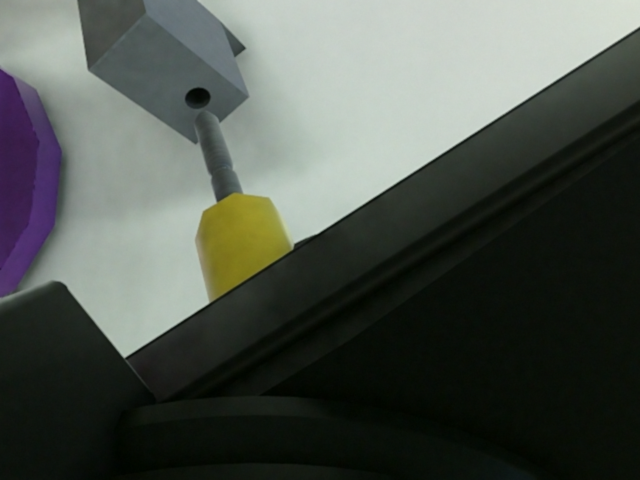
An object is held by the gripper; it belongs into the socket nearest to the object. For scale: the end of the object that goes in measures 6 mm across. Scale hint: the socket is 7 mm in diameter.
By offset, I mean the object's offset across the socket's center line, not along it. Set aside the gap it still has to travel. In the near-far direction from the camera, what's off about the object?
It's too near the camera.

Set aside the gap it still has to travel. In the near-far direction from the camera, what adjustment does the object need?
Move it farther from the camera.

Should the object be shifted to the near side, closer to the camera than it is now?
No

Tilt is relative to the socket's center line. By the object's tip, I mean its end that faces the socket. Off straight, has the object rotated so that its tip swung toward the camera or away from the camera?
Away from the camera

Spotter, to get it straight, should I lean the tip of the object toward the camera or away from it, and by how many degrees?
Toward the camera, 9°
